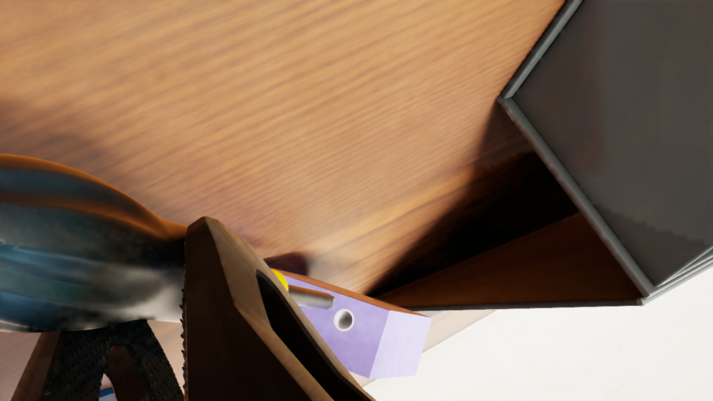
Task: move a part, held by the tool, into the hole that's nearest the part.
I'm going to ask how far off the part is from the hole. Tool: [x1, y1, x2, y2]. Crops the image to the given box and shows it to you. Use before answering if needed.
[270, 230, 410, 370]
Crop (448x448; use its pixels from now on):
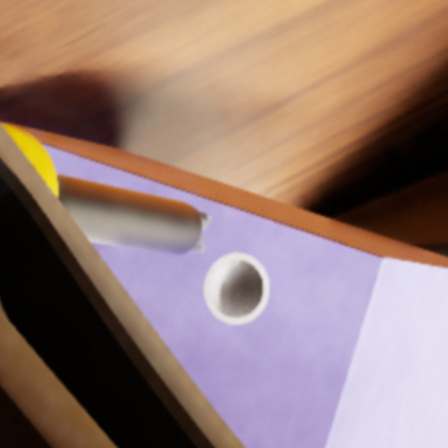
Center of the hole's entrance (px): (236, 288)
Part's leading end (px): (198, 231)
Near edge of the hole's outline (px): (263, 292)
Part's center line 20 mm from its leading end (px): (123, 217)
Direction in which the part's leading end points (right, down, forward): [0.29, 0.20, 0.94]
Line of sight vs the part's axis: 18.9 degrees
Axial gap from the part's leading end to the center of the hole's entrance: 20.7 mm
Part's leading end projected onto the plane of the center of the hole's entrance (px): (279, 245)
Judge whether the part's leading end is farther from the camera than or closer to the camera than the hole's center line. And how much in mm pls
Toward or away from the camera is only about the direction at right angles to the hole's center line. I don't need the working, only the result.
4.0 mm closer
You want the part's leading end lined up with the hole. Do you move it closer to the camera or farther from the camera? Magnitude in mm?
4.0 mm farther
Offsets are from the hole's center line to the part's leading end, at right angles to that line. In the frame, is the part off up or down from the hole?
up
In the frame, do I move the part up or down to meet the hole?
down
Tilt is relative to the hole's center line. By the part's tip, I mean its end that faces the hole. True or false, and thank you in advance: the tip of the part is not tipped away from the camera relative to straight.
False
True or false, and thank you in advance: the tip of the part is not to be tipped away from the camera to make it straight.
True
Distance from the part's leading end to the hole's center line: 6.3 mm
